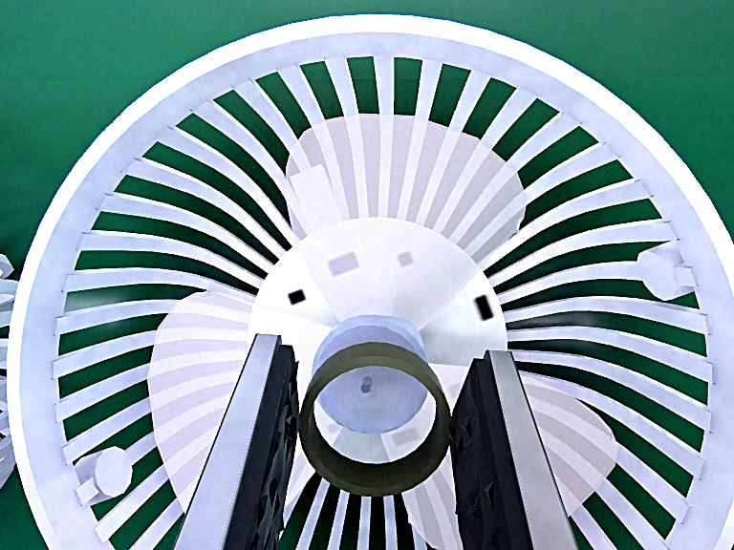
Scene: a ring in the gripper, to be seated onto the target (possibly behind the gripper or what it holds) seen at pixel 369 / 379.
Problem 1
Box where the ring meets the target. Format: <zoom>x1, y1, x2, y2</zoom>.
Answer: <zoom>240, 230, 520, 510</zoom>
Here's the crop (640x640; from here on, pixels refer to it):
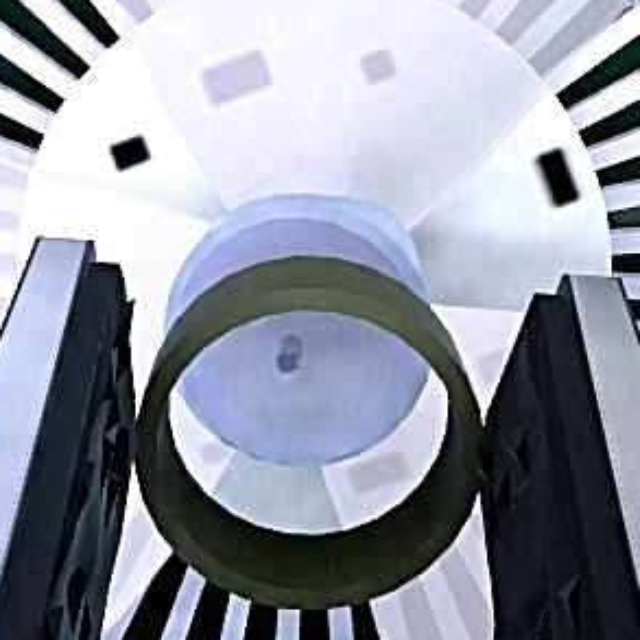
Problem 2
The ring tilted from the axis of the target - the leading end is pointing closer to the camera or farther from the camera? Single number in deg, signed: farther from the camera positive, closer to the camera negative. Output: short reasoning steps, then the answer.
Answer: If it were straight, the ring would be seen about 22° from end-on
It's seen about 28° from end-on
Its back end leans 28 - 22 = 6° farther from the camera, so its leading end points closer to the camera
Final answer: -6
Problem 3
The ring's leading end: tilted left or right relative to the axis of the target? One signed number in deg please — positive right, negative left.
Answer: -5
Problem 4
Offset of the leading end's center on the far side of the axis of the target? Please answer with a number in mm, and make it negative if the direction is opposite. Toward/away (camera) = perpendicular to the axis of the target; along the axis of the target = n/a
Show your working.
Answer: Leading end at (308,408), target at (296,340)
Gap along the axis ≈ 19.9 mm
Pushed straight on, it lands at (317,338)
Its miss has a component of 6.3 px closer to the camera
Scale that way ≈ 8.9 px/mm
Offset = 6.3 / 8.9 = 0.7 mm
Final answer: -0.7
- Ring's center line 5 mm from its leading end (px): (308,438)
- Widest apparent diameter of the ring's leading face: 322 px
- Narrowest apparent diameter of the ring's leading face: 295 px
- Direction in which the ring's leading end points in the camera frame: [0.01, -0.18, 0.98]
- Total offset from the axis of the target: 2.3 mm
